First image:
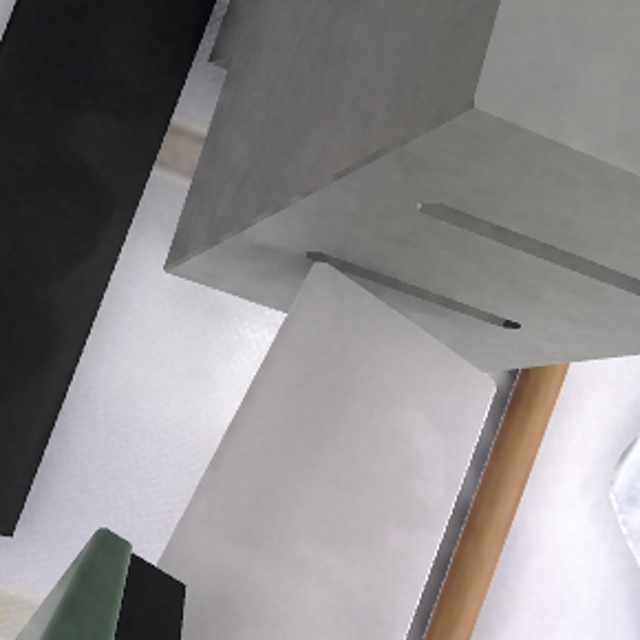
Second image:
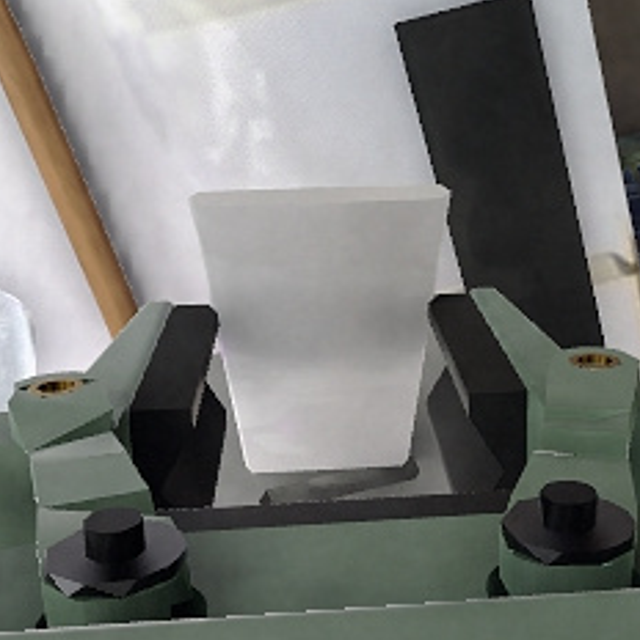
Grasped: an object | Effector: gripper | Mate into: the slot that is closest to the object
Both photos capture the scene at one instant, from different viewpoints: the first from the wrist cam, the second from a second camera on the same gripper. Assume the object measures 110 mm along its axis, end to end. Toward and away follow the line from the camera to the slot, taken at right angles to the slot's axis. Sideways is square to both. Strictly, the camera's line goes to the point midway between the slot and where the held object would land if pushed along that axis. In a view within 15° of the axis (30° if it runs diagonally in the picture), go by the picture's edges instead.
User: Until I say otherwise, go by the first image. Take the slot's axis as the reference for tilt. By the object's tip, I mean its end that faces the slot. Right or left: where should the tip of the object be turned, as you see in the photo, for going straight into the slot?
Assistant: left
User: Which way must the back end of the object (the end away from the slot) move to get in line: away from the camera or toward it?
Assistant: Away from the camera
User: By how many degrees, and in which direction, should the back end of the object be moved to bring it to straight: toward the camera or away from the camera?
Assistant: 28°, away from the camera
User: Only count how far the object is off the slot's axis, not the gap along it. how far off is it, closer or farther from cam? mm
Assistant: farther, 2.7 mm
